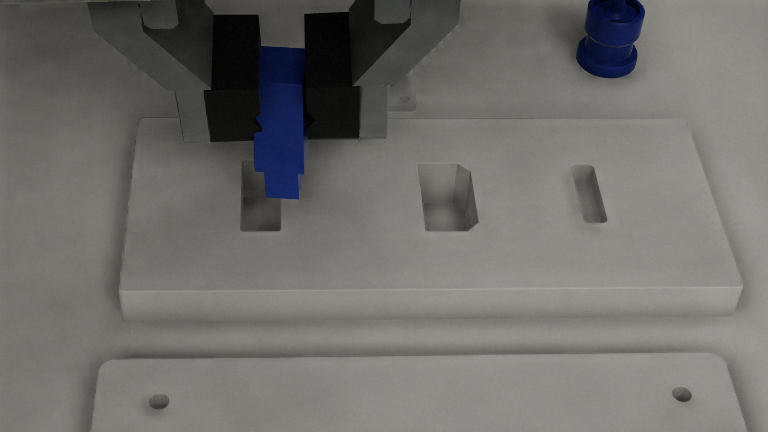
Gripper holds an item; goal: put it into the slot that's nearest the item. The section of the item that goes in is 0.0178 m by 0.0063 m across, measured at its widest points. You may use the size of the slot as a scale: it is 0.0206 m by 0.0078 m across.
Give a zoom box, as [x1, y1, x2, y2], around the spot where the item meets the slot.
[180, 20, 440, 280]
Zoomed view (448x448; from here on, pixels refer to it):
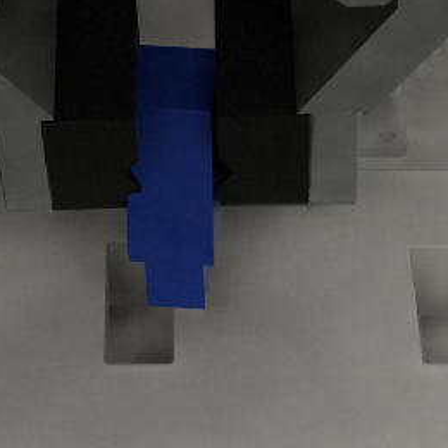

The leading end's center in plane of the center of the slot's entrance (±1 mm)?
no

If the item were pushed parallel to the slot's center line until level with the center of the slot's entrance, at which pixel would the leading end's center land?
[185, 297]

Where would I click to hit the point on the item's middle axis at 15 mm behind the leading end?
[179, 153]

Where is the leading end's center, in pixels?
[185, 248]

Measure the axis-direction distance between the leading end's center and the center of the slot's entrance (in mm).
7.5

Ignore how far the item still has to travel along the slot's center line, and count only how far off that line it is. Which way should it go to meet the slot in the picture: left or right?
Left

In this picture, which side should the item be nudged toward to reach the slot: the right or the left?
It should be nudged toward the left.

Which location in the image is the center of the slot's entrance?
[139, 300]

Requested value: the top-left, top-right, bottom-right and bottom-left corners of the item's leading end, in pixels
[167, 190], [221, 193], [205, 309], [148, 306]

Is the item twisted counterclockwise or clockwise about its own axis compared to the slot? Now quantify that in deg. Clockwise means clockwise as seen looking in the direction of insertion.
7.2° clockwise

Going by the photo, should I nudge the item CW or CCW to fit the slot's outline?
Nudge it 7.2° CCW.

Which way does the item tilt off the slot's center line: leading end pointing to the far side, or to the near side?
far side

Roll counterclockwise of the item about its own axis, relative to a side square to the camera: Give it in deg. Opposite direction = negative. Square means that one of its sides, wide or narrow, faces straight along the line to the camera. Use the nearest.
-9.2

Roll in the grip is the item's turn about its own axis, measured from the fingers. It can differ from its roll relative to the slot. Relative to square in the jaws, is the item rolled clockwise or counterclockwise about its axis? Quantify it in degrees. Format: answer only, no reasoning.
6.8° clockwise
